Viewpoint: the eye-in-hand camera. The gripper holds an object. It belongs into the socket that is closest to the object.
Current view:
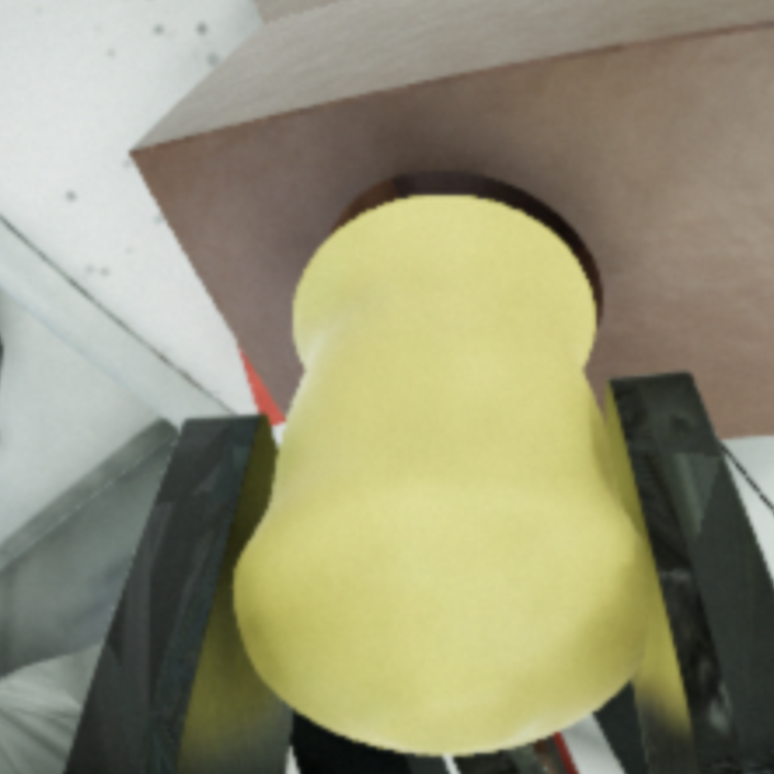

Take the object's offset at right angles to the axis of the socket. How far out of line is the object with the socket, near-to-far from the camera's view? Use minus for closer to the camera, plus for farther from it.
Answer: -6.0 mm
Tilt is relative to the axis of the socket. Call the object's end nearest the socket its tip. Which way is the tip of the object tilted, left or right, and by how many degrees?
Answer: Left, 10.9 degrees
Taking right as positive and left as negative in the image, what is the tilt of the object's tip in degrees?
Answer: -10.9°
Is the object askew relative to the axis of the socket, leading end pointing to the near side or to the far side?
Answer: Far side
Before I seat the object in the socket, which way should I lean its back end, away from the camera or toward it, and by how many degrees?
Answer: Away from the camera, by 12.3 degrees.
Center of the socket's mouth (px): (460, 292)
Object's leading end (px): (444, 330)
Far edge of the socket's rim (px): (430, 380)
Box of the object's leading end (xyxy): [293, 192, 593, 441]
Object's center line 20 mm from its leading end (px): (444, 451)
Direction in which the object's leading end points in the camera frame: [-0.04, -0.49, 0.87]
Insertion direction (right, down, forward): [0.20, -0.60, 0.77]
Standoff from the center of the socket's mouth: 13.5 mm
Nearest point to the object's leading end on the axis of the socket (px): (435, 364)
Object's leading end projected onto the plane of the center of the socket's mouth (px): (469, 258)
